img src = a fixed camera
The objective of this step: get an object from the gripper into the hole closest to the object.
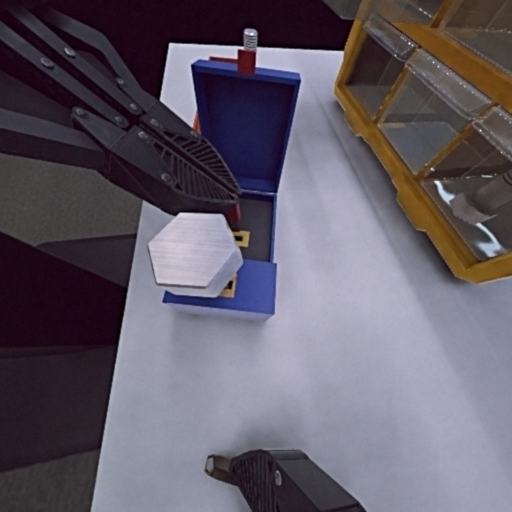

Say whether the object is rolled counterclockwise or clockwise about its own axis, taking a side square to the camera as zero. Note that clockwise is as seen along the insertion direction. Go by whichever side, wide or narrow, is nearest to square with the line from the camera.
clockwise
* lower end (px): [234, 230]
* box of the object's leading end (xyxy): [227, 227, 240, 232]
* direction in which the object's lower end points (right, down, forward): [0.04, 0.48, 0.87]
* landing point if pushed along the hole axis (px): [234, 236]
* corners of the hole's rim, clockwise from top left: [229, 233], [243, 235], [242, 241], [228, 240]
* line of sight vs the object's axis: 38°

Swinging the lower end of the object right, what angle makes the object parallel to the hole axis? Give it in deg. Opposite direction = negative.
-6
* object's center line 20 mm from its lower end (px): [230, 215]
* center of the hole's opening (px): [236, 237]
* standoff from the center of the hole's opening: 12.4 mm
